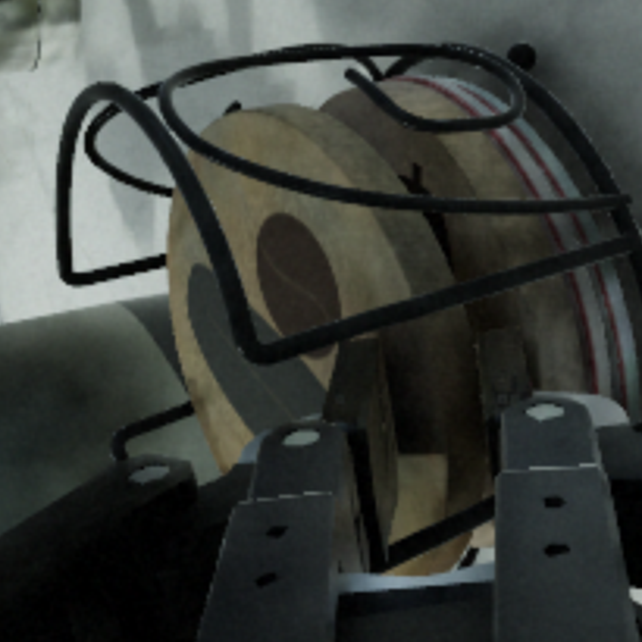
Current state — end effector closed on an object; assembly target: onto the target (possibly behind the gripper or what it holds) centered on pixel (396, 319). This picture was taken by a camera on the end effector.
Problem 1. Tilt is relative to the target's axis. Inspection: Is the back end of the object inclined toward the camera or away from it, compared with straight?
The back end is inclined 9.0° toward the camera.
